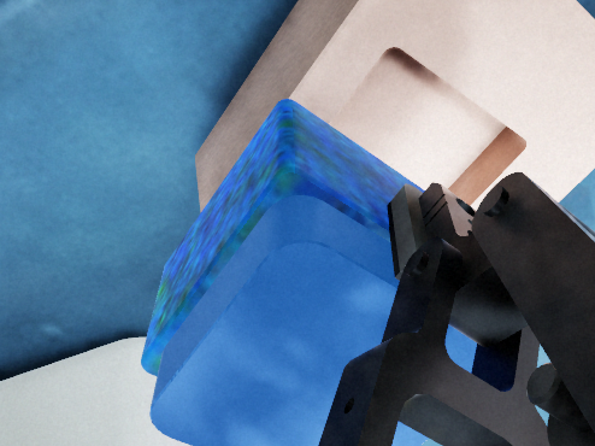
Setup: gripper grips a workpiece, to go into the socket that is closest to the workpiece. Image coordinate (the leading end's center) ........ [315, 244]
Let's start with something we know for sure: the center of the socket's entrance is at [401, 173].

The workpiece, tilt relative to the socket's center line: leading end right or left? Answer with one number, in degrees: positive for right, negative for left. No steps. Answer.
4
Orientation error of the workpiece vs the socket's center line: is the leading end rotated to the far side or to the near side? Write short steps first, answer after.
Leading end at [315, 244]
50 mm back along its center line: [326, 357]
If it were straight, that would be at [353, 380]
The difference has a component of 26.7 px to the near side
At about 2.54 px/mm, that's 26.7 / 2.54 = 10.5 mm
Its back end leans asin(10.5 / 50) = 12° that way, so its leading end points to the far side
Answer: far side
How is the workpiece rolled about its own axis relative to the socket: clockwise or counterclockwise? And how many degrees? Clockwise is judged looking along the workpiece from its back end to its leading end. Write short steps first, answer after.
Across its leading end, its midline runs from [217, 188] to [399, 292]
Matched to the socket, that would run from [216, 189] to [399, 292]
So it's rolled about 1° clockwise
Answer: clockwise, 1°
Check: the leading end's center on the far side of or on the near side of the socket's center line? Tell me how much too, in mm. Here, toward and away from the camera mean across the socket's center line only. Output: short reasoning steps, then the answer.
Leading end at [315, 244], socket at [401, 173]
Gap along the axis ≈ 28.5 mm
Pushed straight in, it lands at [299, 186]
Its miss has a component of 24.4 px to the near side
Scale that way ≈ 2.42 px/mm
Offset = 24.4 / 2.42 = 10.1 mm
Answer: near side, 10.1 mm
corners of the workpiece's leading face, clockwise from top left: [283, 92], [467, 218], [339, 358], [160, 270]
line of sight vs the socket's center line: 40°
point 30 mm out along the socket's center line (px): [429, 231]
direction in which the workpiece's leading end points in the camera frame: [-0.14, -0.58, 0.80]
